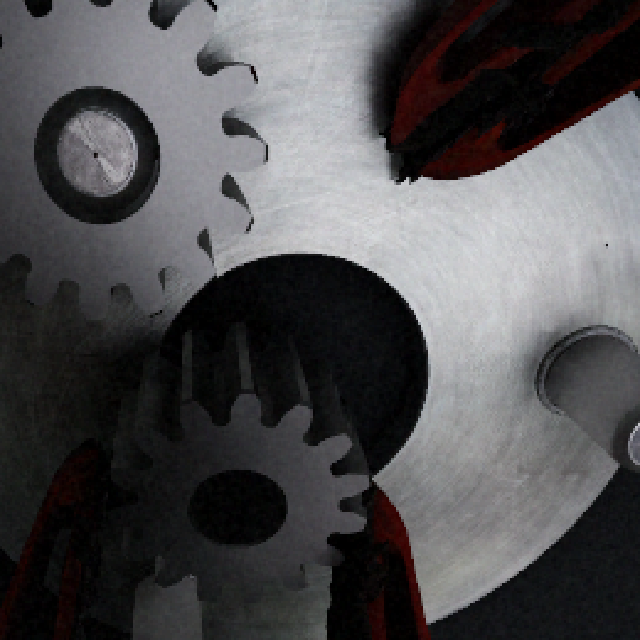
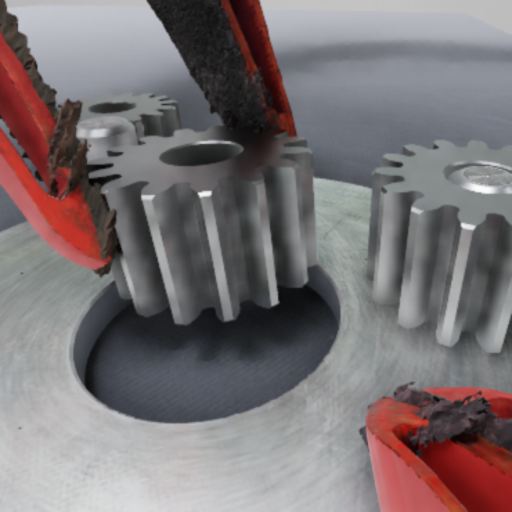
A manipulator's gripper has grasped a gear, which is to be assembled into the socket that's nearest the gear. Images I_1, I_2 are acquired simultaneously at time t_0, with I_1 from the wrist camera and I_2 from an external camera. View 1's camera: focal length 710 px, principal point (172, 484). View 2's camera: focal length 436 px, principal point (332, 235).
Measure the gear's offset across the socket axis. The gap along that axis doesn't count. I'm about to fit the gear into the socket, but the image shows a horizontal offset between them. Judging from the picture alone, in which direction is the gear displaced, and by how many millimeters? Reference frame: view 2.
Right, 3 mm.

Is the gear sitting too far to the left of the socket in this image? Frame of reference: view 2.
No

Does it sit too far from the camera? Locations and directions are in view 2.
Yes.

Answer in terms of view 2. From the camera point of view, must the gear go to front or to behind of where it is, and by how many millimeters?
To front, 12 mm

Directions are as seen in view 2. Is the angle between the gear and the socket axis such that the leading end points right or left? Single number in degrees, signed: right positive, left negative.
2

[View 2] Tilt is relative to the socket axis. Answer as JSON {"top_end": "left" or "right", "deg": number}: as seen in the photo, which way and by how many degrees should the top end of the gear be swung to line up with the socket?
{"top_end": "right", "deg": 2}

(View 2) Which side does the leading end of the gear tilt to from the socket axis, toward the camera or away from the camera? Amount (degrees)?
3° toward

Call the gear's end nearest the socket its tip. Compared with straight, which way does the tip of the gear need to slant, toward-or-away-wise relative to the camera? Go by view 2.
Away from the camera
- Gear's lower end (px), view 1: (231, 428)
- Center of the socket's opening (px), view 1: (288, 393)
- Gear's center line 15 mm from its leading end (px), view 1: (234, 473)
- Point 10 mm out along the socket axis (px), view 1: (296, 418)
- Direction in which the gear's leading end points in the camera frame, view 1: [0.03, -0.58, 0.81]
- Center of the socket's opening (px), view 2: (214, 309)
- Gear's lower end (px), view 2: (222, 263)
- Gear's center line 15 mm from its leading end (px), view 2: (211, 201)
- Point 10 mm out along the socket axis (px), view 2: (207, 268)
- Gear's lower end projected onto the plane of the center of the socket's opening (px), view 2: (223, 273)
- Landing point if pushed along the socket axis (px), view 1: (230, 421)
